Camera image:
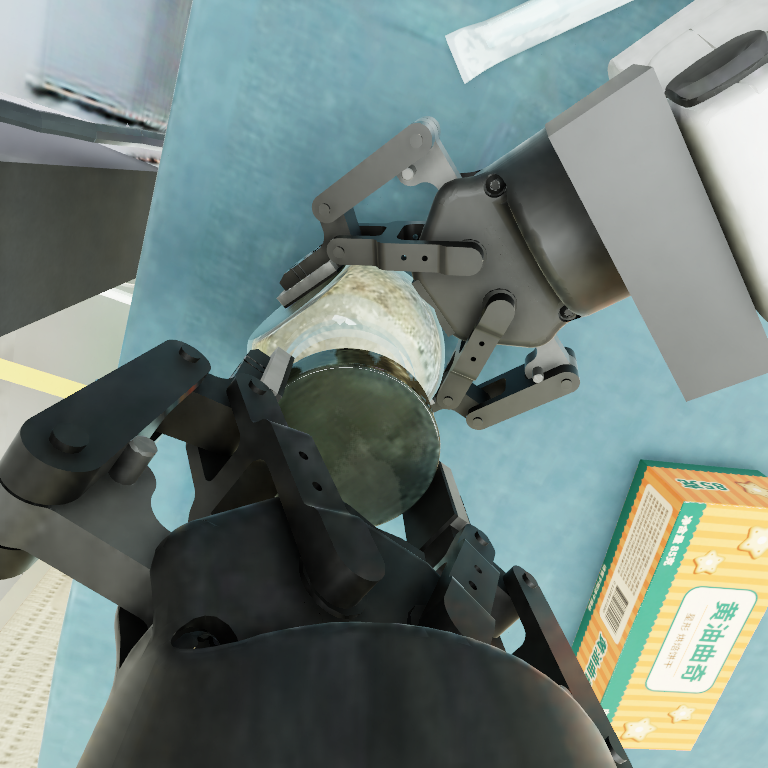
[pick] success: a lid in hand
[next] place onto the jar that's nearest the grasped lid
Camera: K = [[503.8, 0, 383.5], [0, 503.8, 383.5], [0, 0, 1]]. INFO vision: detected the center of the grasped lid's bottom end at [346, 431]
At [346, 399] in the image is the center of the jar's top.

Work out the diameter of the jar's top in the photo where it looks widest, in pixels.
147 px

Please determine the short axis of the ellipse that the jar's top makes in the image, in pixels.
133 px

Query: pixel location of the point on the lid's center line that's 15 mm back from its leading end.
[346, 450]

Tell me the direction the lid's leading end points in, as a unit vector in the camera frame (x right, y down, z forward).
[-0.06, -0.37, 0.93]

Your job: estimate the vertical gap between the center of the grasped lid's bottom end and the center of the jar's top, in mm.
22.8 mm

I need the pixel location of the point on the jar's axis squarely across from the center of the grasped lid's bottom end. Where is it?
[346, 424]

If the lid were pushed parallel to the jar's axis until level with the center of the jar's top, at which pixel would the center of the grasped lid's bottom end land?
[347, 406]

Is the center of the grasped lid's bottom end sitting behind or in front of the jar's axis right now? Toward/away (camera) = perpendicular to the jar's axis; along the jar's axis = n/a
Behind

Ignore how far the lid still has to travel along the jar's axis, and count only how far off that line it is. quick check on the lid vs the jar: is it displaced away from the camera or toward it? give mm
away from the camera, 2.8 mm

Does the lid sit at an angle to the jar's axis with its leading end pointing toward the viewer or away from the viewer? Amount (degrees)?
0°
